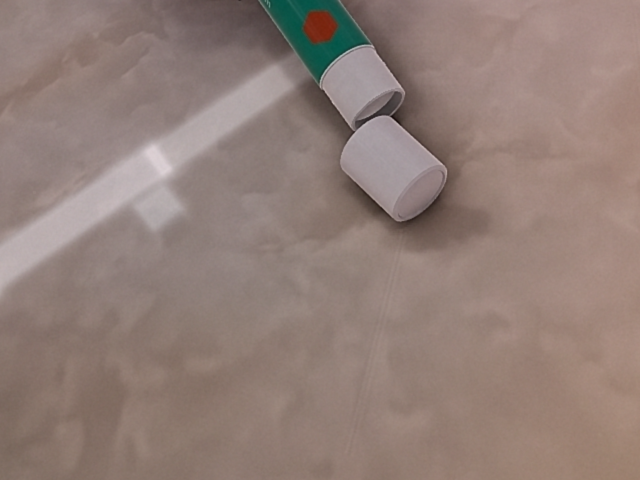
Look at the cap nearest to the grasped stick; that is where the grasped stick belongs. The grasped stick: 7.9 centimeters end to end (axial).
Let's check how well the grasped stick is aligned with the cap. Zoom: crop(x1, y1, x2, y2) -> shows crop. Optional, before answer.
crop(240, 0, 500, 260)
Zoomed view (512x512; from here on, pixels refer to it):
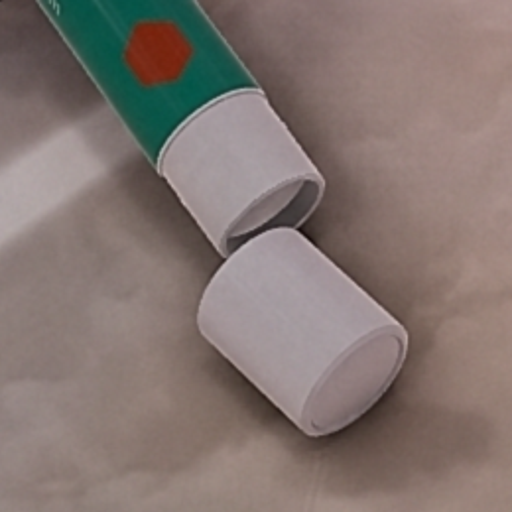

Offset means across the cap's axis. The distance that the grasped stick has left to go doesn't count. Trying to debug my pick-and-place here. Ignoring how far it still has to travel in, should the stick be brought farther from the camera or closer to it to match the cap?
Closer

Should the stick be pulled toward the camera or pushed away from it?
pulled
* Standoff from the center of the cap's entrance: 5.7 mm

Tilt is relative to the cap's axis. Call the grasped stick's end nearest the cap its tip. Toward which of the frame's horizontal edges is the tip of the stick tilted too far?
Toward the bottom edge

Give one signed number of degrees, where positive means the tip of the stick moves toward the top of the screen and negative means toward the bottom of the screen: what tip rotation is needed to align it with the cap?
11
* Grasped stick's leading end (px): (273, 219)
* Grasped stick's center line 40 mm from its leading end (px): (126, 17)

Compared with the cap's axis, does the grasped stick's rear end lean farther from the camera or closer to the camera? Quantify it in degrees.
Closer, 8°

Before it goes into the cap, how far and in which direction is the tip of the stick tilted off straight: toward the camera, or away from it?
8° away from the camera
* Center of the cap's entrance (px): (251, 285)
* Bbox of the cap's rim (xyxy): [200, 231, 301, 336]
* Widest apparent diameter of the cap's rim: 133 px
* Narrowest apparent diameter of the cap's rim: 64 px
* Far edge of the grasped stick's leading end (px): (290, 234)
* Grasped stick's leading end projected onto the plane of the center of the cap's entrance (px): (299, 242)
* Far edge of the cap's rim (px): (275, 305)
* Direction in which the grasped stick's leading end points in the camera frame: [0.53, 0.80, -0.28]
